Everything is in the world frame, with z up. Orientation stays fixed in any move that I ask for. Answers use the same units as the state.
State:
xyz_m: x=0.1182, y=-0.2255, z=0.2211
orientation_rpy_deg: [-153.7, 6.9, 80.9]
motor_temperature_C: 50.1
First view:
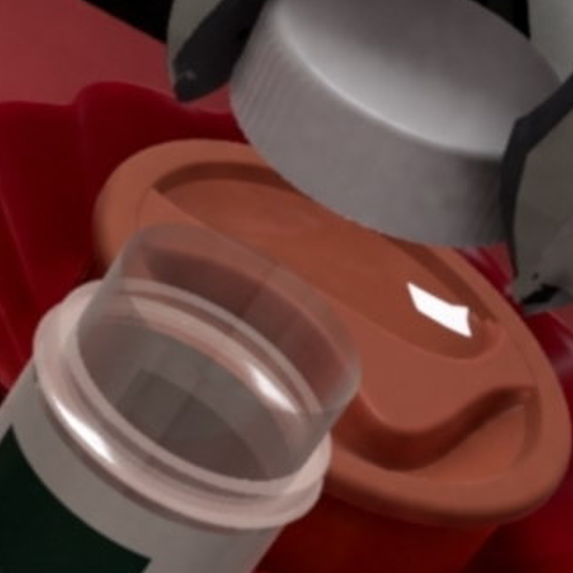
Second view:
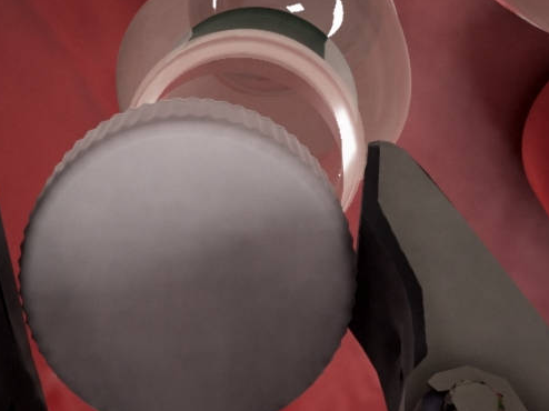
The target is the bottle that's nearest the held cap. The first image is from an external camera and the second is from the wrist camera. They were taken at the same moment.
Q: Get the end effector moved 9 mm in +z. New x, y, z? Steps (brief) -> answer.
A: Now at x=0.1182, y=-0.2255, z=0.2211
Move by x=0.0000, y=0.0000, z=0.0090
x: 0.1182 + 0.0000 = 0.1182
y: -0.2255 + 0.0000 = -0.2255
z: 0.2211 + 0.0090 = 0.2301
Answer: x=0.1182, y=-0.2255, z=0.2301
